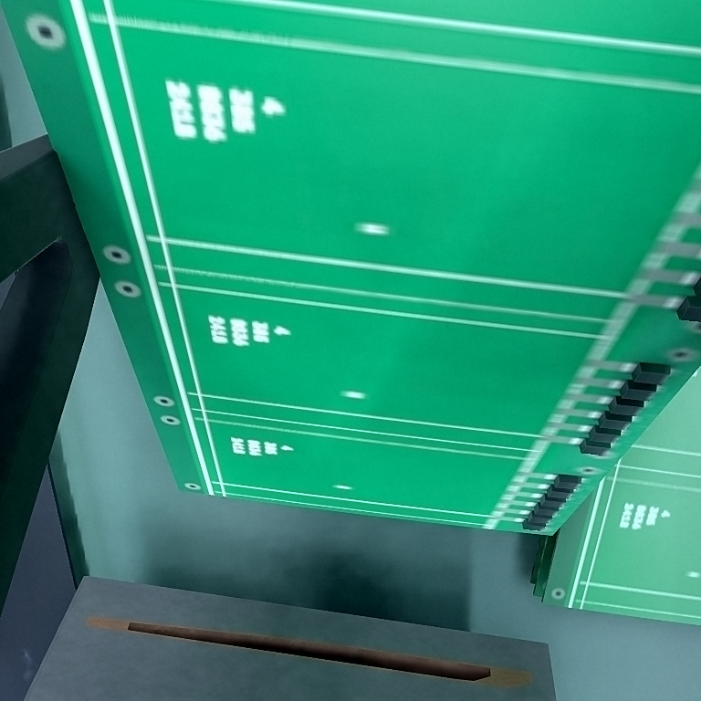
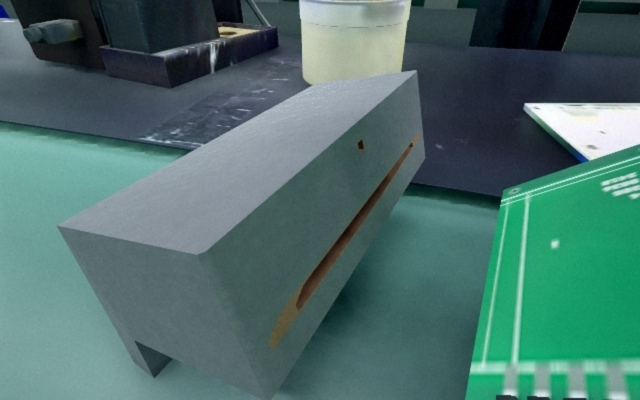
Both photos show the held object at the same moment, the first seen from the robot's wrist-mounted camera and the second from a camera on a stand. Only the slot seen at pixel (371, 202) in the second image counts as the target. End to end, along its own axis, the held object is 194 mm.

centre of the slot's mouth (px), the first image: (309, 649)
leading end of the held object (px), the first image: (365, 510)
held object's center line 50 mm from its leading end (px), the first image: (387, 400)
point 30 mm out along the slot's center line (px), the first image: (321, 556)
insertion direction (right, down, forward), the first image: [-0.11, 0.83, 0.55]
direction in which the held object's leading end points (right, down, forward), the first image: [-0.05, 0.53, 0.85]
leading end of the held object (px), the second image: (489, 275)
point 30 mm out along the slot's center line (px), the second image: (487, 210)
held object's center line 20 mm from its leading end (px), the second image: (588, 258)
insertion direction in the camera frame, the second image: [-0.85, -0.06, 0.53]
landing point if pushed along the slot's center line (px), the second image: (368, 256)
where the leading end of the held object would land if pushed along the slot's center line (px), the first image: (350, 605)
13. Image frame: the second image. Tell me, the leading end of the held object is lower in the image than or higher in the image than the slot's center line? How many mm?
lower, 15.3 mm
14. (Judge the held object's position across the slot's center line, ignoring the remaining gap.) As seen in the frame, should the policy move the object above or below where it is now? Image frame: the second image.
Above
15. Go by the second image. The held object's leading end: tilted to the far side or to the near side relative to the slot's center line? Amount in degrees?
far side, 15.3 deg
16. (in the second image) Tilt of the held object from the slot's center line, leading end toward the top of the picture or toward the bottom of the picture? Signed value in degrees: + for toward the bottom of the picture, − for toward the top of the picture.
19.9
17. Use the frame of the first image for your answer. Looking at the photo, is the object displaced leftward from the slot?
No
